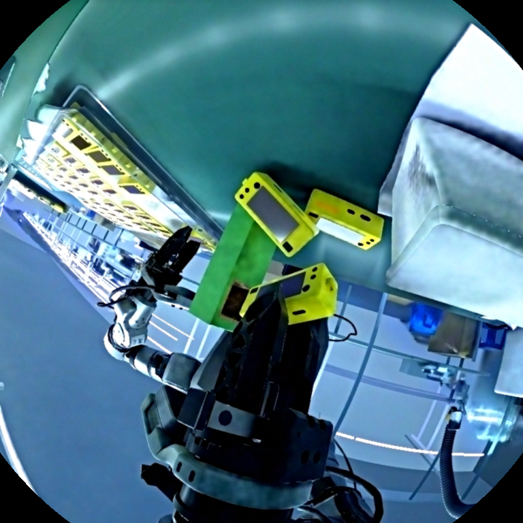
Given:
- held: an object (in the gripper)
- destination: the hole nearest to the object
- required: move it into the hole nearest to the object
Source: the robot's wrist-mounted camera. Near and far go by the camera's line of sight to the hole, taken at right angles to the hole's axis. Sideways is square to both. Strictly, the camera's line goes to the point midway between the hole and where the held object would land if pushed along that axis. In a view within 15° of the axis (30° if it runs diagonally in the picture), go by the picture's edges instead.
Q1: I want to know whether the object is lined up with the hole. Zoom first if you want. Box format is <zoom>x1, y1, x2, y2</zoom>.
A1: <zoom>170, 220, 370, 420</zoom>
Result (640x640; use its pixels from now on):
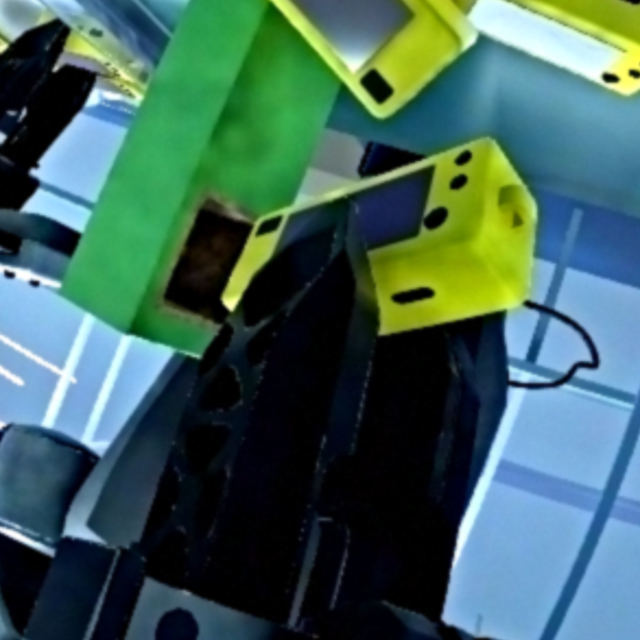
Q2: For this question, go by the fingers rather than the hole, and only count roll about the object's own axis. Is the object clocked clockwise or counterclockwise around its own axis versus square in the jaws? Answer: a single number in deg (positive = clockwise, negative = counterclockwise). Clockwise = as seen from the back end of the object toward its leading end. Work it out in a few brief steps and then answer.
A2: Across its leading end, its midline runs from [236, 257] to [292, 311]
Square in the fingers, that would run from [235, 260] to [293, 308]
So it's rolled about 5° clockwise
So: 5
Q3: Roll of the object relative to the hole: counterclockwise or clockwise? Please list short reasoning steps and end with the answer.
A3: Across its leading end, its midline runs from [236, 257] to [292, 311]
Matched to the hole, that would run from [233, 272] to [295, 296]
So it's rolled about 22° clockwise
So: Clockwise
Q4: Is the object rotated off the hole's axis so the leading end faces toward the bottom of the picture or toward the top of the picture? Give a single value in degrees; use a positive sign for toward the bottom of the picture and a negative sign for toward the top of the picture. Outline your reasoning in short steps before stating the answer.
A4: Leading end at [265, 285]
50 mm back along its center line: [460, 232]
If it were straight, that would be at [456, 350]
The difference has a component of 114.2 px toward the top of the picture
At about 5.46 px/mm, that's 114.2 / 5.46 = 20.9 mm
Its back end leans asin(20.9 / 50) = 25° that way, so its leading end points toward the bottom of the picture
So: 25
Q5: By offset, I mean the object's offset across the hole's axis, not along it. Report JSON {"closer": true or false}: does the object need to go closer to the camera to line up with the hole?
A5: {"closer": false}
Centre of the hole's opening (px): [215, 264]
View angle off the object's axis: 47°
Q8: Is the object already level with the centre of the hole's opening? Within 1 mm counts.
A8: No
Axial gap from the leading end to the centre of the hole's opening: 23.1 mm
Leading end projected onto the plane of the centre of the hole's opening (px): [201, 261]
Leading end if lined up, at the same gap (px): [279, 287]
